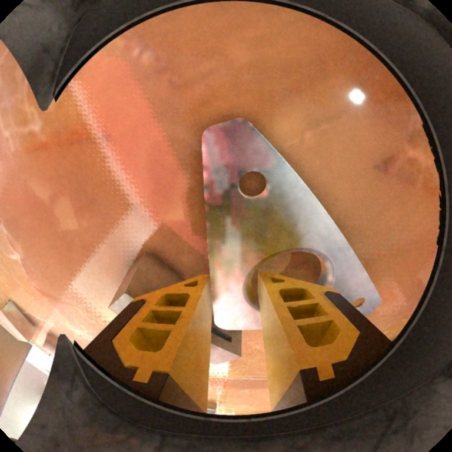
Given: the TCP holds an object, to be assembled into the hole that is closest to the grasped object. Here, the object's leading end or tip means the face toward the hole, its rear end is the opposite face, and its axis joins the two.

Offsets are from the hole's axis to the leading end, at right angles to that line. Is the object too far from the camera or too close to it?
Too close to the camera, by 6 mm.

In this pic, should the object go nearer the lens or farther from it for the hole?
Farther

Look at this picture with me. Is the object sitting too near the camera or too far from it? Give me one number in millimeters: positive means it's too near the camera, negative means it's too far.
+6 mm

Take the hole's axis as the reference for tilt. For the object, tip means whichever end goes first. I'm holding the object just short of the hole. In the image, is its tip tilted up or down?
Down
